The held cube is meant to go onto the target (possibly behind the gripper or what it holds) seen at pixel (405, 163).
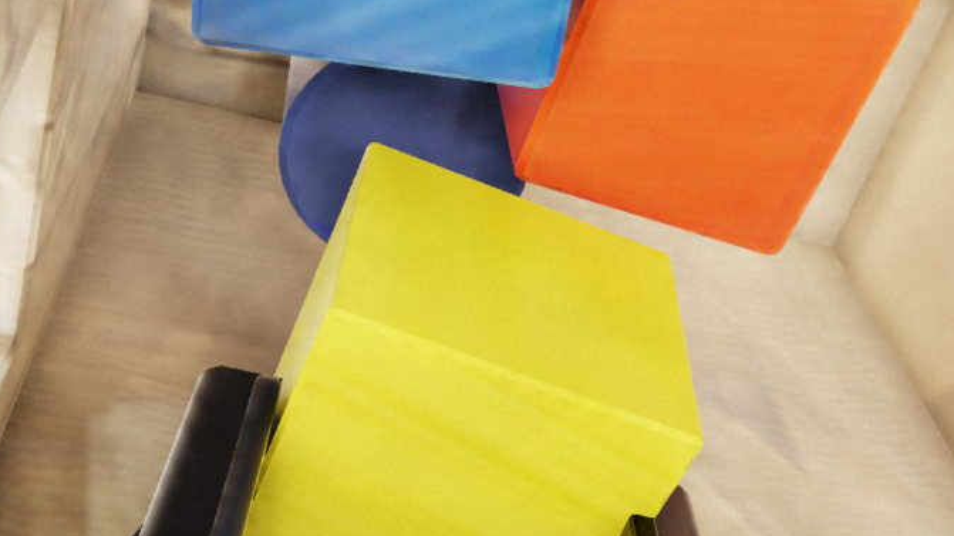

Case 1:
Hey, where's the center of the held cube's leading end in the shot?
(463, 320)
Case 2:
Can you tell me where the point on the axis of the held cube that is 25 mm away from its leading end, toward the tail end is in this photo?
(448, 498)
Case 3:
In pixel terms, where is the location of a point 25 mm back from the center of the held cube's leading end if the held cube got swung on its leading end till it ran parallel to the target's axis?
(482, 495)
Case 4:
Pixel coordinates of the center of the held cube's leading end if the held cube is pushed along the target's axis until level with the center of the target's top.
(447, 168)
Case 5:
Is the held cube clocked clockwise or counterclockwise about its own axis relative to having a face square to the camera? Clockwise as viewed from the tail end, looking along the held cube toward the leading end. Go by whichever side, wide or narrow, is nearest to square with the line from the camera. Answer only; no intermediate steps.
Clockwise
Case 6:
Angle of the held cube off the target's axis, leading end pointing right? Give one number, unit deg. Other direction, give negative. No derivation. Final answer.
6
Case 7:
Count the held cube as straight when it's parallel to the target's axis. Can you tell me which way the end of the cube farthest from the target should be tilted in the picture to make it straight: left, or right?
Right
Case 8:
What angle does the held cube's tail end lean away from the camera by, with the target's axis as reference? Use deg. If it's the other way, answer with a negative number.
0
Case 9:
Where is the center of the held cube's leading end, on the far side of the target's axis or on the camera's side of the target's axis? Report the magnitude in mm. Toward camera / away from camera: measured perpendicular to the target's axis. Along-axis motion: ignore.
Far side, 1.0 mm
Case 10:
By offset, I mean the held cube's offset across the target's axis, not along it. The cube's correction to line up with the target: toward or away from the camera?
Toward
